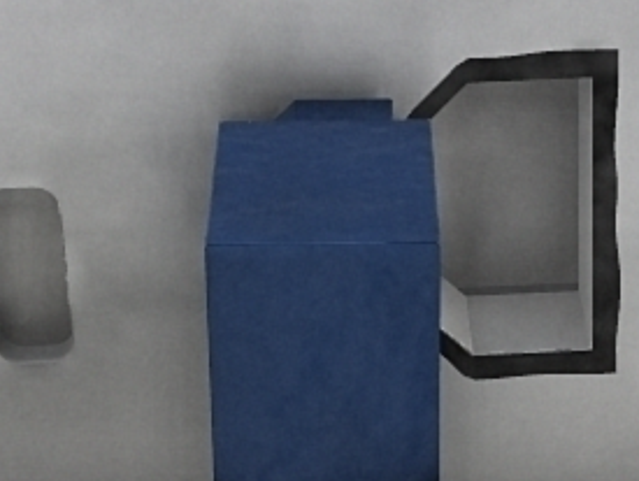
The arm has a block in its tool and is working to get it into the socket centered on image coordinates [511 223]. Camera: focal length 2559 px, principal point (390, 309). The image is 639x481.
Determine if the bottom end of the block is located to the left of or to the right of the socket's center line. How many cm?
1.09 cm left

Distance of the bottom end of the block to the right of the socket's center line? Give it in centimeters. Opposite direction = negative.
-1.09

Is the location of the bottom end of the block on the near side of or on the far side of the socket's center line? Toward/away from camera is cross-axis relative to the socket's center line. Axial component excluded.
near side

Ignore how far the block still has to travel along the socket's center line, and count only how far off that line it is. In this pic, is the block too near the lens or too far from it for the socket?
Too near

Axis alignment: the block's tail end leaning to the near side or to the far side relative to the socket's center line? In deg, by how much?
1 deg to the near side

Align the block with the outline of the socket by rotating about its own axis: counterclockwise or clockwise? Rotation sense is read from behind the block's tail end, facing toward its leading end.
counterclockwise

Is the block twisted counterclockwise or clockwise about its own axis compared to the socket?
clockwise

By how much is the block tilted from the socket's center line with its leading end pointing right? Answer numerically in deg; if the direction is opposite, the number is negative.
1
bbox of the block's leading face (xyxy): [262, 97, 393, 349]
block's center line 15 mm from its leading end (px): (327, 341)
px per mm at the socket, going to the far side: 15.1
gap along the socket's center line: 0.11 cm
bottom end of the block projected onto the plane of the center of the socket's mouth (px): (328, 219)
